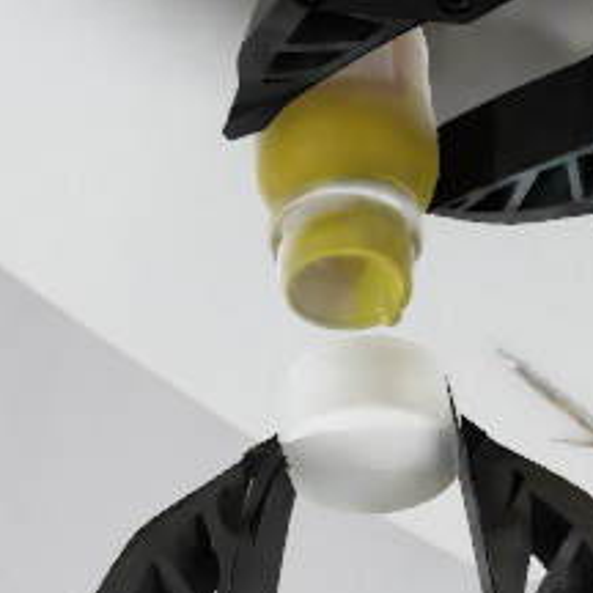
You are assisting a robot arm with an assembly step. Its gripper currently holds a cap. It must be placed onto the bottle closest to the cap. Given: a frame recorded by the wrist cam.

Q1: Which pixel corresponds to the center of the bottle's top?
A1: (350, 296)

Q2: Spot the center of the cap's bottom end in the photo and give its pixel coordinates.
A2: (368, 394)

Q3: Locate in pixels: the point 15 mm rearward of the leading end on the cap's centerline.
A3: (371, 460)

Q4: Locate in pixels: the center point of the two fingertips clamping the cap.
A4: (370, 406)

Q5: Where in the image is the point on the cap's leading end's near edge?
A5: (367, 334)

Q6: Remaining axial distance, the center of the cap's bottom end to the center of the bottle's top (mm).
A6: 23 mm

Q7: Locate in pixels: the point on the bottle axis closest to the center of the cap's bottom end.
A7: (352, 394)

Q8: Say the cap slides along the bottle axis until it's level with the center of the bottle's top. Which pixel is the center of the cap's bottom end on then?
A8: (365, 296)

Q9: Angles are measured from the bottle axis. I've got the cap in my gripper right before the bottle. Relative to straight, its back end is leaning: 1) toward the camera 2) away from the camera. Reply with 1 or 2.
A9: 1

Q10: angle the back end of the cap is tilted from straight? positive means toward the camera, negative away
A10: +7°

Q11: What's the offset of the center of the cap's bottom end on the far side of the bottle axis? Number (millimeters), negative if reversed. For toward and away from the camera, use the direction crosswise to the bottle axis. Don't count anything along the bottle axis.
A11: 0

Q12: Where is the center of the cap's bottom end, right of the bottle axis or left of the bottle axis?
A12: Right

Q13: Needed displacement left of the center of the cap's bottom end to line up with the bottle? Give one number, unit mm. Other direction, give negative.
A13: 3
